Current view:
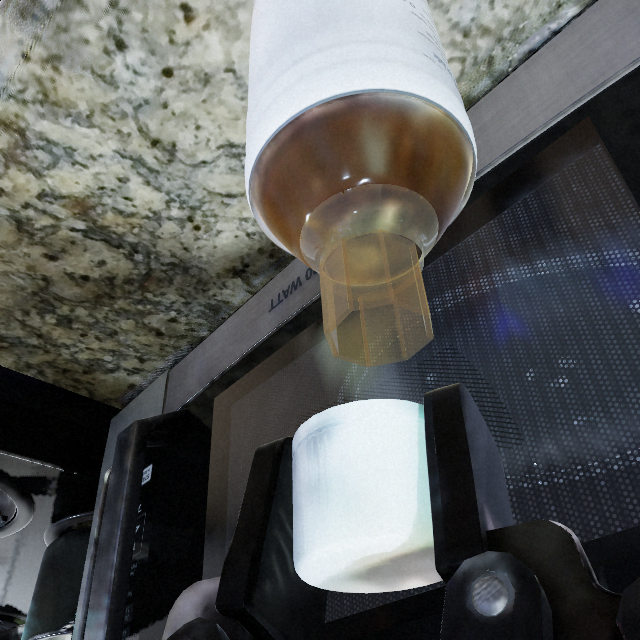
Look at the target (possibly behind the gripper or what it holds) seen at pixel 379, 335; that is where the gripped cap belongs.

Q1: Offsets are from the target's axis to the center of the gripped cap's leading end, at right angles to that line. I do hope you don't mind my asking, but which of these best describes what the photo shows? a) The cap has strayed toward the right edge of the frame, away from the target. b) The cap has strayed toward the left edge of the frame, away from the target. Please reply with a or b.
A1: b
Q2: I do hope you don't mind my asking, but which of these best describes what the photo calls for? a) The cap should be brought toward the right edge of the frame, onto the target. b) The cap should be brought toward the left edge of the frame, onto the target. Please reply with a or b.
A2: a
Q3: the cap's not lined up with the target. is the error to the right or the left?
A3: to the left
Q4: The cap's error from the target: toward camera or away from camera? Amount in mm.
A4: Toward camera, 3 mm.
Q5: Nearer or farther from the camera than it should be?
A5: nearer
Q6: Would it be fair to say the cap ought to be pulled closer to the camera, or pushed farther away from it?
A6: pushed
